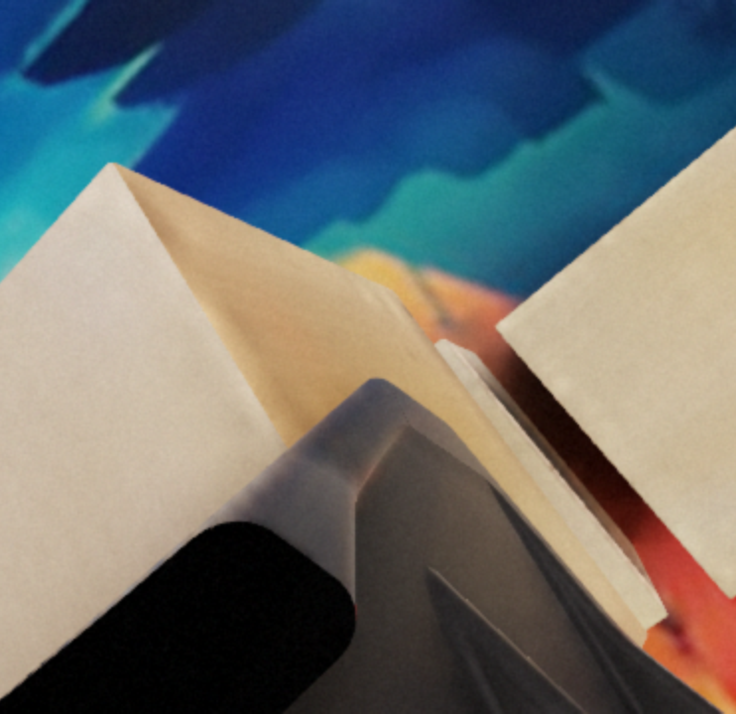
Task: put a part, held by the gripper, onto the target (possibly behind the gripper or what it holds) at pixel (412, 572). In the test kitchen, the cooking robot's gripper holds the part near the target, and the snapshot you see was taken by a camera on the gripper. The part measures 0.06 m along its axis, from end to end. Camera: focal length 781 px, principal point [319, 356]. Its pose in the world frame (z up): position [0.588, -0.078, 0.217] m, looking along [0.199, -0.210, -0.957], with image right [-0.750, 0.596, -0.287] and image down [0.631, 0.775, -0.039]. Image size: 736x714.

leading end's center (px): [351, 562]
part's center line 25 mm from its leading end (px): [259, 588]
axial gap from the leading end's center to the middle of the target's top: 24 mm
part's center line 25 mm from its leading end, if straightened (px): [298, 608]
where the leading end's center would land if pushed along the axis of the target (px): [386, 532]
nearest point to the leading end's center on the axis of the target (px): [383, 611]
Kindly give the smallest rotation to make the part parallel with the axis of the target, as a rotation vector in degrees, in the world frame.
[-10, -7, 0]
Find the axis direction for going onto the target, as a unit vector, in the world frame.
[0.00, 0.00, -1.00]
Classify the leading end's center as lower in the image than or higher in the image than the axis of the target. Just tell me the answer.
higher
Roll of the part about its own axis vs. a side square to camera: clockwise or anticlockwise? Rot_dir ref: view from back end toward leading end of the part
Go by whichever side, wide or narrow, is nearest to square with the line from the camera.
anticlockwise
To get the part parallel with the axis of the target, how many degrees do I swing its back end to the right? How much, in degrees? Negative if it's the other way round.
12
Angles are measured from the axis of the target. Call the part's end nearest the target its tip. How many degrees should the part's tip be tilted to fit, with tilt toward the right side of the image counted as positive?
-12°
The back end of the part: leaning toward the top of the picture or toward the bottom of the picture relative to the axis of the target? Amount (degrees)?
4 degrees up
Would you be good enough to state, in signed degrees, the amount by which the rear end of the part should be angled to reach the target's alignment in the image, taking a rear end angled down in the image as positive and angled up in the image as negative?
+4°
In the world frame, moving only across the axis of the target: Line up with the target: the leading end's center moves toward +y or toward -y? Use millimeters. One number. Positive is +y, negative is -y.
8
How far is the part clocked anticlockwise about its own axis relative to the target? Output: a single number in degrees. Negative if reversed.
-1
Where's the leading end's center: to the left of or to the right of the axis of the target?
left
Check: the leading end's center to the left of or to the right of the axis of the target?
left
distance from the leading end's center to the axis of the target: 8 mm
